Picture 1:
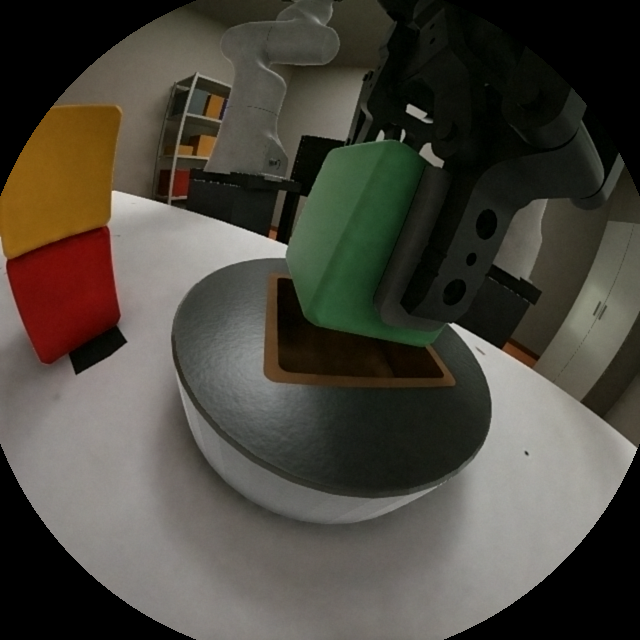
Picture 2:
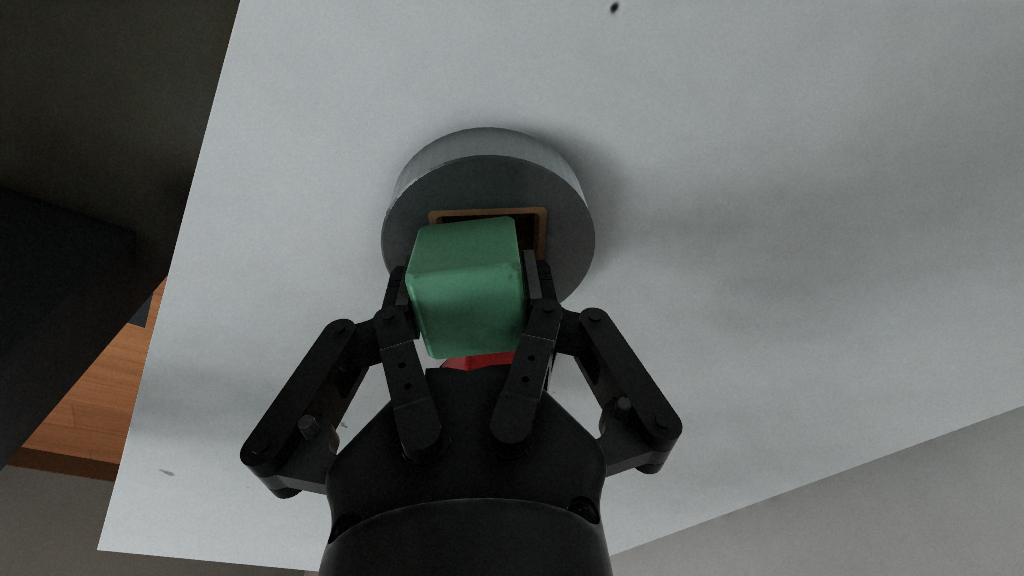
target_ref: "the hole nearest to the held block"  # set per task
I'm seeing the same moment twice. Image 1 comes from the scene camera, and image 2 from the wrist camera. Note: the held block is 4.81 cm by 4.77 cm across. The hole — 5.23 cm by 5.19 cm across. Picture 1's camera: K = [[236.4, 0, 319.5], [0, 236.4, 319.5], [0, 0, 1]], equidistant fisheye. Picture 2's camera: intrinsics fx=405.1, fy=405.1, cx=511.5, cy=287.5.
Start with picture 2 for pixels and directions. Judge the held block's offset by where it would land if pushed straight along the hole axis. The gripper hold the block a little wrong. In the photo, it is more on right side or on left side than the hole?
Left side

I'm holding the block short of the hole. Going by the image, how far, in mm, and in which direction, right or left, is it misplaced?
9 mm, left

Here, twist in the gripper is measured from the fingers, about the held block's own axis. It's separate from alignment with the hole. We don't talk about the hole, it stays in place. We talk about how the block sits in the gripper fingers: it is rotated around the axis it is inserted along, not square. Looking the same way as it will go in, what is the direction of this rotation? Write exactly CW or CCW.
CCW

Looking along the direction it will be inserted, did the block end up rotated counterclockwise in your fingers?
Yes

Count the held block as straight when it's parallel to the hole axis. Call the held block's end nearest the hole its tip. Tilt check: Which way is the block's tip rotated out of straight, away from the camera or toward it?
The tip is rotated 8° away from the camera.

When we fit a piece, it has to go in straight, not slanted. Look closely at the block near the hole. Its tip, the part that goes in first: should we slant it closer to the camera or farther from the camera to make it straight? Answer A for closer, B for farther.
A

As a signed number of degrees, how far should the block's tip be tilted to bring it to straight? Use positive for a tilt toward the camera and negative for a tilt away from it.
+8°

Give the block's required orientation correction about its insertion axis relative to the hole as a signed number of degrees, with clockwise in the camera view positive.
5°

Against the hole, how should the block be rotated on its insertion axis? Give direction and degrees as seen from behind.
Clockwise 5°
